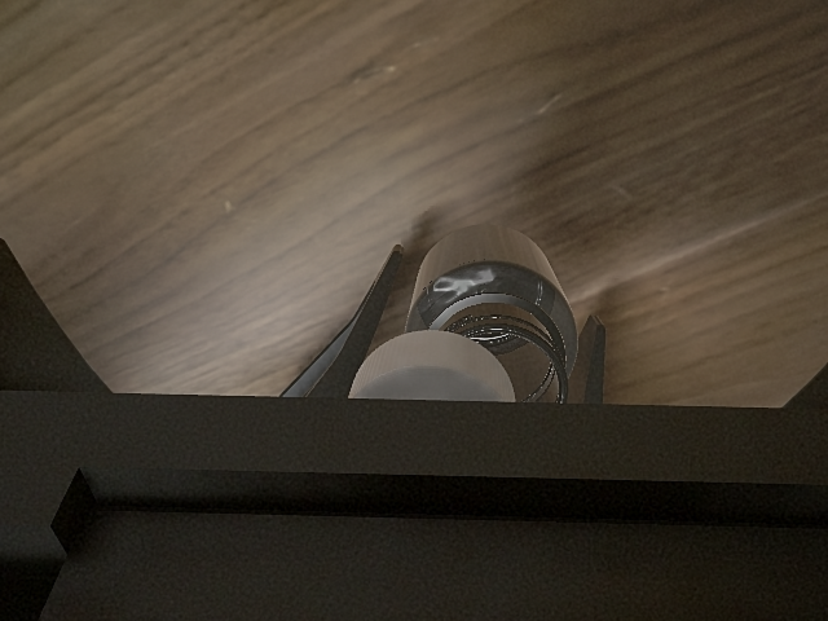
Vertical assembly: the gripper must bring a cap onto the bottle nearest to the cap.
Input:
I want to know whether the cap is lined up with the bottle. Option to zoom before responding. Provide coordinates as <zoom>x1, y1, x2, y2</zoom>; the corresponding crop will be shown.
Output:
<zoom>180, 210, 590, 620</zoom>
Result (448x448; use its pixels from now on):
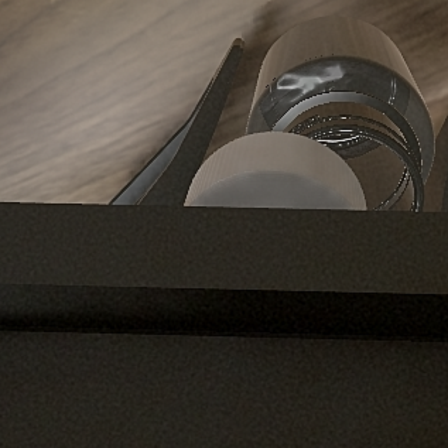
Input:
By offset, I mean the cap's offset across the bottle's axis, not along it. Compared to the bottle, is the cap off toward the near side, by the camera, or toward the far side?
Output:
Toward the far side, 1.8 mm.
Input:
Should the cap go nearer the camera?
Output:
Yes
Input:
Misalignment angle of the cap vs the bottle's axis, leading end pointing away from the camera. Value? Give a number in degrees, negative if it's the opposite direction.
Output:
-0.7
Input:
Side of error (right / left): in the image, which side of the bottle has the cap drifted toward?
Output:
Left
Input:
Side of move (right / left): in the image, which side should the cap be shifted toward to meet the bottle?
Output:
Right
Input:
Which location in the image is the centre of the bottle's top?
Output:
[344, 200]
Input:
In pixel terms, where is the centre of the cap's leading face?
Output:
[275, 214]
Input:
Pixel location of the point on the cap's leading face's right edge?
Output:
[366, 215]
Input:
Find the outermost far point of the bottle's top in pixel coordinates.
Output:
[343, 270]
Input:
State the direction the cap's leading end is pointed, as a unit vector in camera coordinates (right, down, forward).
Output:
[0.07, -0.34, 0.94]
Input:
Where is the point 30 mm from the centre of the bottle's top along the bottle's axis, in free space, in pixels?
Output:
[352, 278]
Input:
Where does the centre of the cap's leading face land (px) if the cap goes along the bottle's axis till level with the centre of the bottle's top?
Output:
[276, 207]
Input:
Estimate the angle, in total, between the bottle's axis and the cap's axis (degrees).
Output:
0.7
